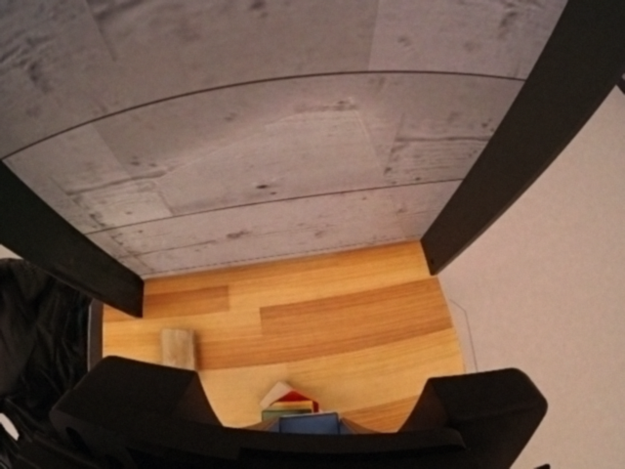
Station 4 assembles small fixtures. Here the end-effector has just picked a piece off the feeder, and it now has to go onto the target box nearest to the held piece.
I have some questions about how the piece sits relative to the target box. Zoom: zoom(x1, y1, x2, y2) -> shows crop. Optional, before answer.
zoom(220, 289, 400, 469)
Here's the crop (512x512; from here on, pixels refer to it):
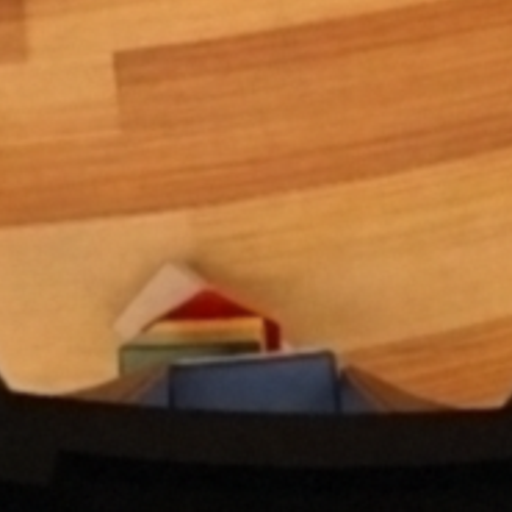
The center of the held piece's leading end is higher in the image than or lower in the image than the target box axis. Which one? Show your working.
Leading end at [257, 428], target box at [192, 410]
Gap along the axis ≈ 7.1 mm
Pushed straight on, it lands at [257, 421]
Its miss has a component of 9.3 px down in the image
Scale that way ≈ 4.6 px/mm
Offset = 9.3 / 4.6 = 2.0 mm
Answer: lower
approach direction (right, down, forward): [-0.01, 0.42, 0.91]
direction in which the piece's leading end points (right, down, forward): [-0.01, 0.52, 0.86]
